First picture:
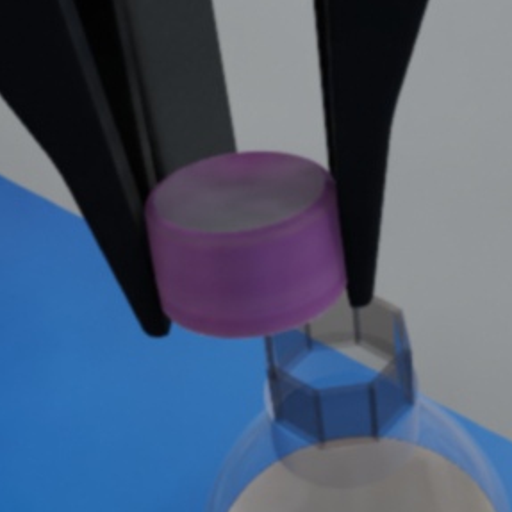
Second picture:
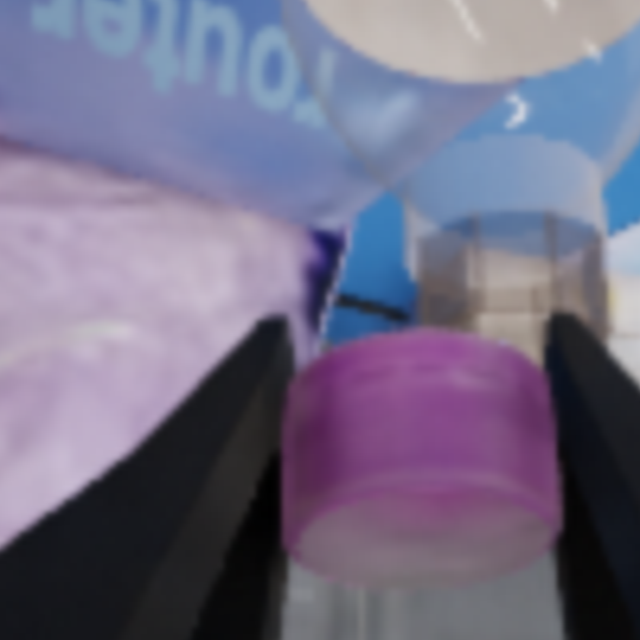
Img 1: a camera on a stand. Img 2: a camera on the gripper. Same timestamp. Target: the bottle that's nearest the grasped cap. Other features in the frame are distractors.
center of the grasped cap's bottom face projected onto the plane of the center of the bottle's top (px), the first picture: (260, 322)
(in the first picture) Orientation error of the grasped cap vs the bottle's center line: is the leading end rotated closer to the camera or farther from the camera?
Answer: closer
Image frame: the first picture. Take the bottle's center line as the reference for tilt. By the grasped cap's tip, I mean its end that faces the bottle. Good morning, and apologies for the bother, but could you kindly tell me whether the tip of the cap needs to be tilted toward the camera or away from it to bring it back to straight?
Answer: Away
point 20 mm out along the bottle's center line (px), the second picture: (526, 508)
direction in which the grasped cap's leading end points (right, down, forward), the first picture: [0.09, 0.85, 0.52]
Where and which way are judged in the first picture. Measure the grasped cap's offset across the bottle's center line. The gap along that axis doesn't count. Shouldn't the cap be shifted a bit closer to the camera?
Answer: Yes
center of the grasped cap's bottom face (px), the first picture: (253, 284)
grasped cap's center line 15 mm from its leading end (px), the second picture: (423, 527)
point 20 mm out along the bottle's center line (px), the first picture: (326, 245)
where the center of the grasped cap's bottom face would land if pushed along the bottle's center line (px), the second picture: (416, 331)
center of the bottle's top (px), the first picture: (335, 338)
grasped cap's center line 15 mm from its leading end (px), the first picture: (241, 201)
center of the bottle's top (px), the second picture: (514, 346)
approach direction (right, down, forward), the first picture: [0.08, 0.73, 0.68]
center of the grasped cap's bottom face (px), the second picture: (419, 401)
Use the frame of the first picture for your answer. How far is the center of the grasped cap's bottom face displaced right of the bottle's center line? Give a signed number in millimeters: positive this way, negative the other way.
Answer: -11.8
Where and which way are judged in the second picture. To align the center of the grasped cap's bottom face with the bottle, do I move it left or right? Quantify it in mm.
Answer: right, 11.6 mm
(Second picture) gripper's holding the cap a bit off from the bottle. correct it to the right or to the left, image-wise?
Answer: to the right
